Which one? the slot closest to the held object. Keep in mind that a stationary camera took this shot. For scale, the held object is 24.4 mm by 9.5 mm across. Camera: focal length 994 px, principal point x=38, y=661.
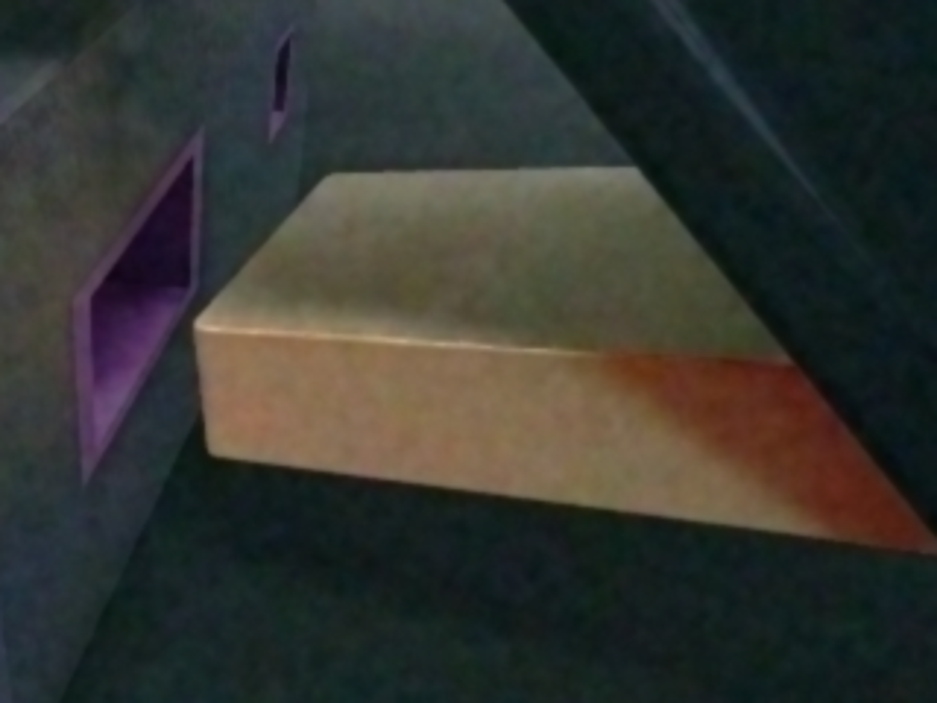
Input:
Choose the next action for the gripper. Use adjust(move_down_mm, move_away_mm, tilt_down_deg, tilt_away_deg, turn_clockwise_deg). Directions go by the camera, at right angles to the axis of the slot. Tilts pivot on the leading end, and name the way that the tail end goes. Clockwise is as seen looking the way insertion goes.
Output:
adjust(-0.3, -0.2, 2, 13, 2)
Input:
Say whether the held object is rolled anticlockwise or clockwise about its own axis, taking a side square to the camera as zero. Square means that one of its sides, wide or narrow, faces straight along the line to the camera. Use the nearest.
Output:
anticlockwise
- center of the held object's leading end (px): x=267, y=307
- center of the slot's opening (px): x=147, y=292
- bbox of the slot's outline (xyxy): [89, 153, 194, 449]
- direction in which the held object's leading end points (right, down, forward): [-0.83, -0.23, 0.51]
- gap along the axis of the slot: 9.0 mm
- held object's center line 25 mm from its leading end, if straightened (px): x=655, y=342
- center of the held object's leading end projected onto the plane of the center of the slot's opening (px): x=148, y=297
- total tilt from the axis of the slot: 13°
